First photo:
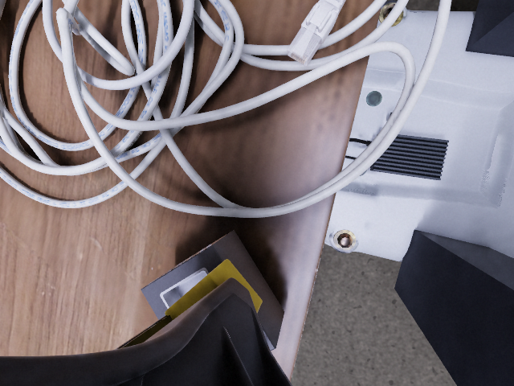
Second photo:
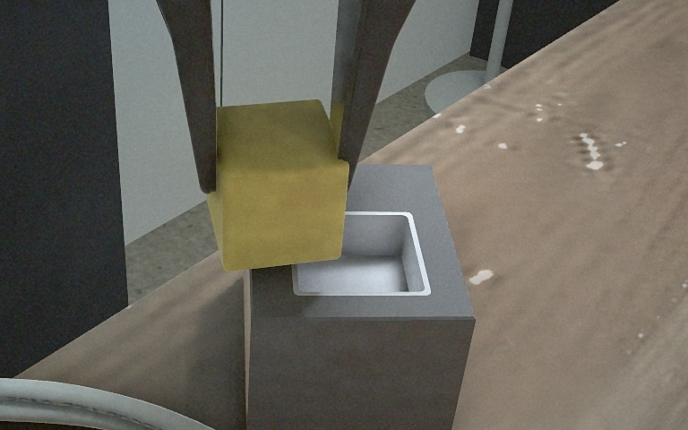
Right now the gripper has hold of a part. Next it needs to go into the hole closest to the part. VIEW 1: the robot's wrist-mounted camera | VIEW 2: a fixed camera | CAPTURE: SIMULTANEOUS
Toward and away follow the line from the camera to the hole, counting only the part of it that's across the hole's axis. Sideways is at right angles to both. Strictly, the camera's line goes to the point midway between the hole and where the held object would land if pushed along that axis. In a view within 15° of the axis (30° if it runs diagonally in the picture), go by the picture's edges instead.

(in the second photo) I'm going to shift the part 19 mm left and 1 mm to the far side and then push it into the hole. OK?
Not yet. That move goes the wrong way. Twist the part 9.2° clockwise, as seen from its tail end. Shift the part 19 mm right and 1 mm to the far side. Then push it straight in.
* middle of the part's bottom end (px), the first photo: (226, 295)
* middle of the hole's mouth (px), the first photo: (196, 306)
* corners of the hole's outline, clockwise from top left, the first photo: (162, 295), (204, 269), (233, 318), (189, 341)
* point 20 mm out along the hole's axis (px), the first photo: (177, 327)
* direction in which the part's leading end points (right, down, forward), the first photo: [0.21, -0.04, 0.98]
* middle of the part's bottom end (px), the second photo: (271, 229)
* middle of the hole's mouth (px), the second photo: (356, 251)
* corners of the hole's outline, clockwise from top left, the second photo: (292, 214), (407, 215), (425, 291), (299, 291)
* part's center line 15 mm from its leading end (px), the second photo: (273, 173)
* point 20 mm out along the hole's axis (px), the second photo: (364, 177)
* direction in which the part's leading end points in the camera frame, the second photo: [-0.07, 0.78, 0.62]
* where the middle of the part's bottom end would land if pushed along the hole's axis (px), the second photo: (271, 247)
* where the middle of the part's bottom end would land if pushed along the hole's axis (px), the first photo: (229, 291)
